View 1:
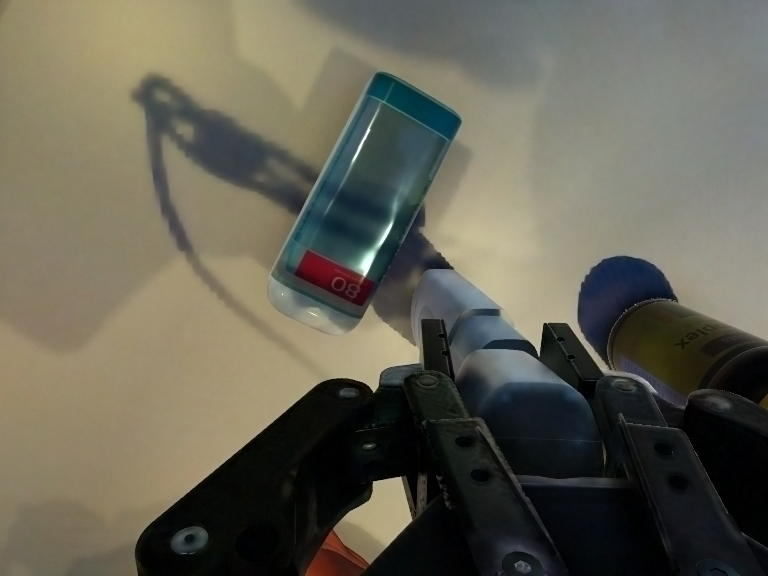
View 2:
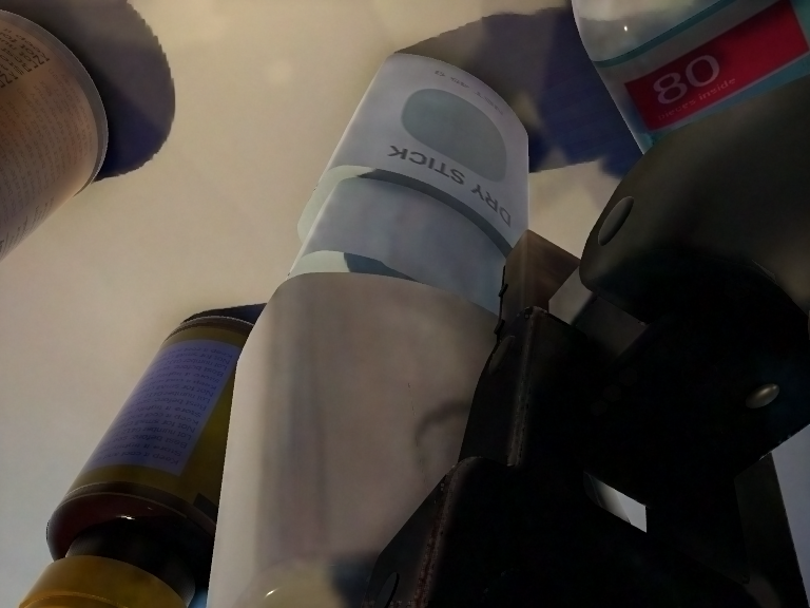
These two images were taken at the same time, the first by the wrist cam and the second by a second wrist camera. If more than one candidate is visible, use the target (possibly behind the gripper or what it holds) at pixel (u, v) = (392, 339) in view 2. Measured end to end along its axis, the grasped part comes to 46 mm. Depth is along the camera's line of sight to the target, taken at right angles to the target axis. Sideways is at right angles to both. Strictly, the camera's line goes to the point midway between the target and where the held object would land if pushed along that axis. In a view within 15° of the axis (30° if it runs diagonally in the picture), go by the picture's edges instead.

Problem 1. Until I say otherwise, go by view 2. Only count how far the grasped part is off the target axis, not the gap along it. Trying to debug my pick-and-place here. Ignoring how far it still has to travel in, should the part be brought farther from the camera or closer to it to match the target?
Farther

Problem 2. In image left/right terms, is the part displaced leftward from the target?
No

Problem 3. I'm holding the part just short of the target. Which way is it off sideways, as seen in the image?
Right.

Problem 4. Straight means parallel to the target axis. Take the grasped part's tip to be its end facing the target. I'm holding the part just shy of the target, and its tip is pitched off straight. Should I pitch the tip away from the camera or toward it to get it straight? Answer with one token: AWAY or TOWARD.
TOWARD

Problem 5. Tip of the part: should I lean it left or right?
Right.

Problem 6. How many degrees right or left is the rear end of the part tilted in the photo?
13° right.
